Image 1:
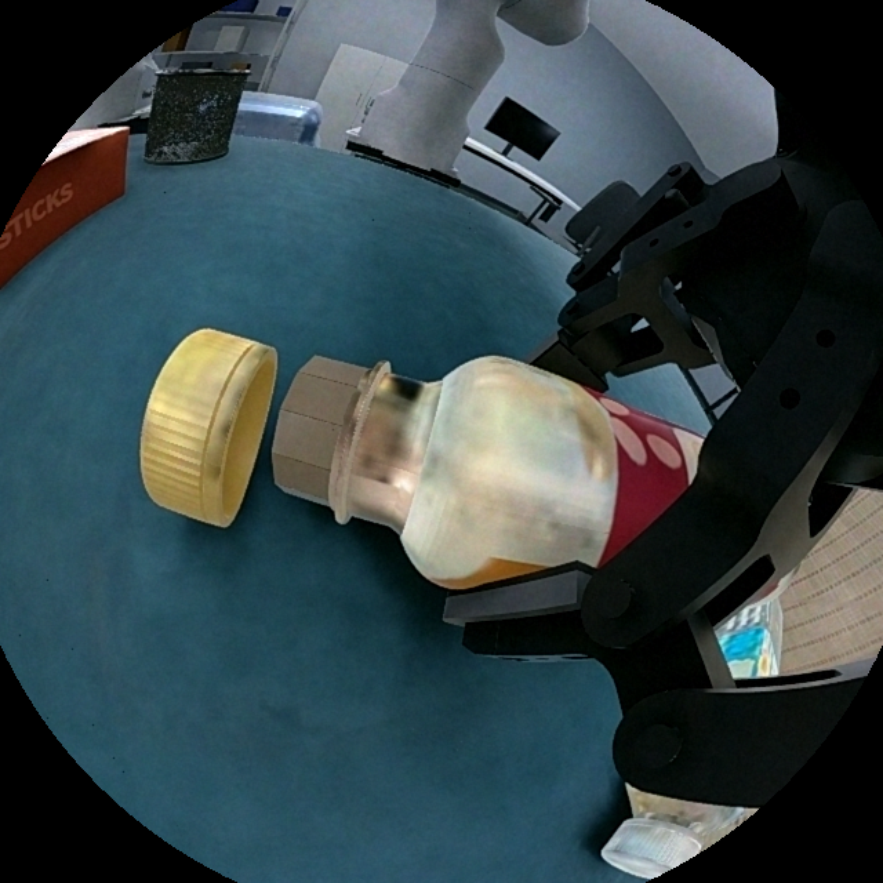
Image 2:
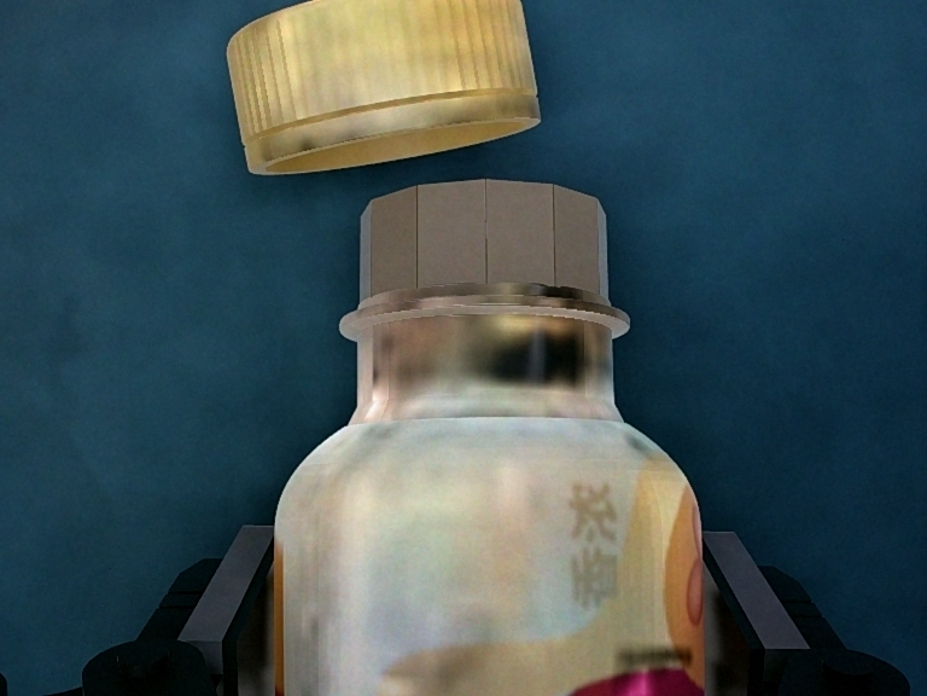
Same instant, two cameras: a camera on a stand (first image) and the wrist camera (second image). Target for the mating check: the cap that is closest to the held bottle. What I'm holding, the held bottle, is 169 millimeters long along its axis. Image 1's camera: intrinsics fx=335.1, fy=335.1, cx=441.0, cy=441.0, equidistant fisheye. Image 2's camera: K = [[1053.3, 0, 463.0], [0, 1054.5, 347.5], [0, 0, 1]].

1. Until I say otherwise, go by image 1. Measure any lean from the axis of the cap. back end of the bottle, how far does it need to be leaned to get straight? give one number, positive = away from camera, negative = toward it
+17.4°
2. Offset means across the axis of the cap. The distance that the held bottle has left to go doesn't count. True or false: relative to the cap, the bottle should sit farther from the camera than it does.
False
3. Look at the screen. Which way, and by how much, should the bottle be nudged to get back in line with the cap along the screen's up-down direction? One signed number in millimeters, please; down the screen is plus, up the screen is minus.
+6.6 mm
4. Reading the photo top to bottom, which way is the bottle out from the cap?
Toward the top
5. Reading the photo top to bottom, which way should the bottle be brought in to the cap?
Toward the bottom
